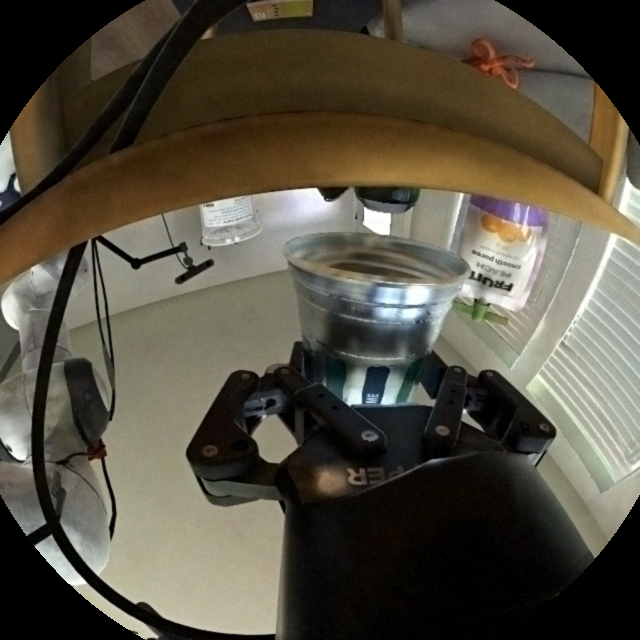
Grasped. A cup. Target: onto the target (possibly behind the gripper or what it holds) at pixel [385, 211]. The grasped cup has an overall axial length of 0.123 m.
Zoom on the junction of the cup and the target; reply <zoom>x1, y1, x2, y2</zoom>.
<zoom>230, 60, 540, 370</zoom>
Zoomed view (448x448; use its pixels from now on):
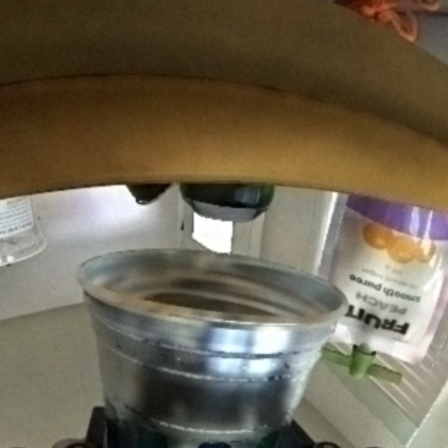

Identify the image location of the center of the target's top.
(224, 218)

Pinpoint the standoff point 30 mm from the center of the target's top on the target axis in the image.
(216, 297)

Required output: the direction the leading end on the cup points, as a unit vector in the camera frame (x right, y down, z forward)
[0.03, -0.87, -0.49]

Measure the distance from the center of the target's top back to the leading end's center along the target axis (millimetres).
19.3 mm

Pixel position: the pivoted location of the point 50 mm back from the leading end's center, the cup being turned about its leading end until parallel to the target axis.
(201, 378)

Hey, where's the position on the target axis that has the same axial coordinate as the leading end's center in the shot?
(219, 270)

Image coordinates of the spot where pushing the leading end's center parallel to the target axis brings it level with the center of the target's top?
(218, 217)

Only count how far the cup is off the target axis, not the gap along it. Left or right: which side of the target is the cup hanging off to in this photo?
left

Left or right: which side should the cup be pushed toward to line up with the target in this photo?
right

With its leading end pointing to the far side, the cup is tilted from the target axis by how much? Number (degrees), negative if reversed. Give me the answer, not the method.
11
